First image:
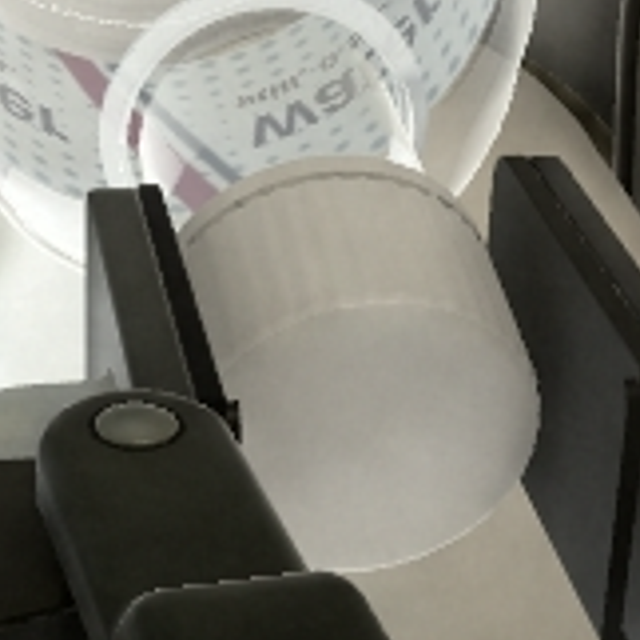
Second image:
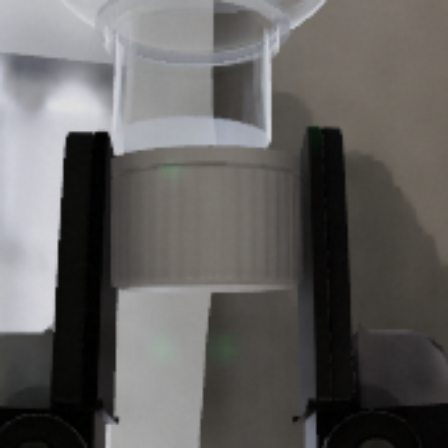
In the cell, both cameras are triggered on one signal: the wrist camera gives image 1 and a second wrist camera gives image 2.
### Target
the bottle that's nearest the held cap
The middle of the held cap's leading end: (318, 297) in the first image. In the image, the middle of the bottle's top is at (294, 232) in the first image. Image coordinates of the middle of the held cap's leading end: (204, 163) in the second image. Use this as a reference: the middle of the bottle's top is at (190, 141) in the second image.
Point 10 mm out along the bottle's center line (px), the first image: (316, 299)
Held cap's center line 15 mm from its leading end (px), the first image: (355, 419)
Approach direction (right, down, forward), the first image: [-0.06, -0.50, 0.86]
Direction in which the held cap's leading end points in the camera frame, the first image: [-0.07, -0.58, 0.81]
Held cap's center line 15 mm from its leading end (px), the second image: (205, 267)
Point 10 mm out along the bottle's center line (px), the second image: (189, 211)
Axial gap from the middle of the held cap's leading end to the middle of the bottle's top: 1.8 mm
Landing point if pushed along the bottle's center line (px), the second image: (204, 152)
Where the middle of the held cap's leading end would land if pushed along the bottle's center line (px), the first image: (314, 285)

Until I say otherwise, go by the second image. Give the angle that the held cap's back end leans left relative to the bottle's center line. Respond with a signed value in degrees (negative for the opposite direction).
-0.9

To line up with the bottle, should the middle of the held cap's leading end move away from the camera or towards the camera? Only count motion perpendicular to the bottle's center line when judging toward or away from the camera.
Towards

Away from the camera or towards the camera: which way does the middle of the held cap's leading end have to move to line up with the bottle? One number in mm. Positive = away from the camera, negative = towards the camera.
-5.1

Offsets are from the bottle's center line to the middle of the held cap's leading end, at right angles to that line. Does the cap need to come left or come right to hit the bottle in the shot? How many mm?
Left, 2.0 mm

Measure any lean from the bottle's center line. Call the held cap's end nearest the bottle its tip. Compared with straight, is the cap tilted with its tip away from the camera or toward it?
It's tilted with its tip toward the camera.

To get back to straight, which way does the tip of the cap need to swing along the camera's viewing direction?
Away from the camera
